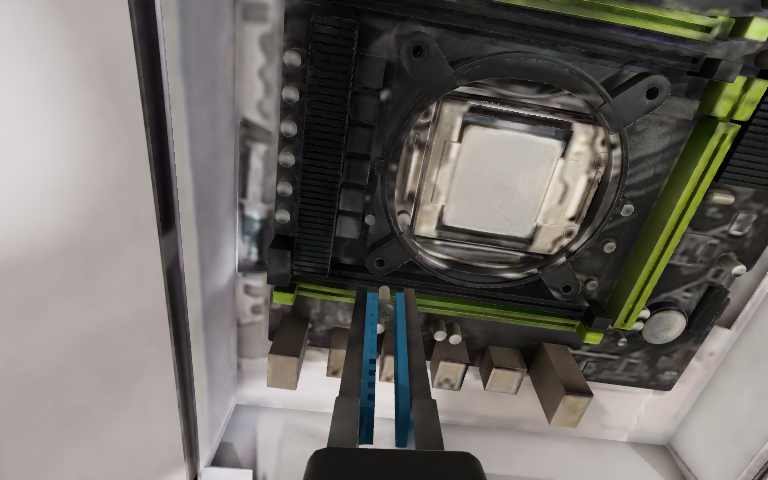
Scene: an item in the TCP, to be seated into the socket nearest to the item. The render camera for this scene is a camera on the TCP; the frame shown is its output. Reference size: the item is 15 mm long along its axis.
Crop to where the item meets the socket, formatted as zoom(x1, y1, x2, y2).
zoom(340, 240, 440, 340)
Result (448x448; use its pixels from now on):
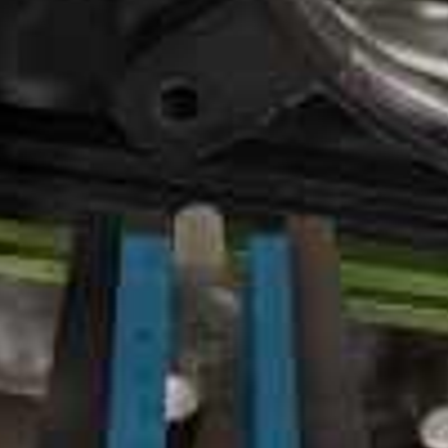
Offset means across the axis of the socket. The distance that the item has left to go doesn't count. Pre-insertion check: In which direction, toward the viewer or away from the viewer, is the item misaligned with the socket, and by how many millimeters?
Away from the viewer, 5.7 mm
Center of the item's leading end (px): (198, 220)
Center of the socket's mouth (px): (179, 104)
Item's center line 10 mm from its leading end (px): (199, 289)
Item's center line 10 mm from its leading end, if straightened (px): (198, 289)
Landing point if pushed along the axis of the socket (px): (199, 159)
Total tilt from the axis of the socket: 1°
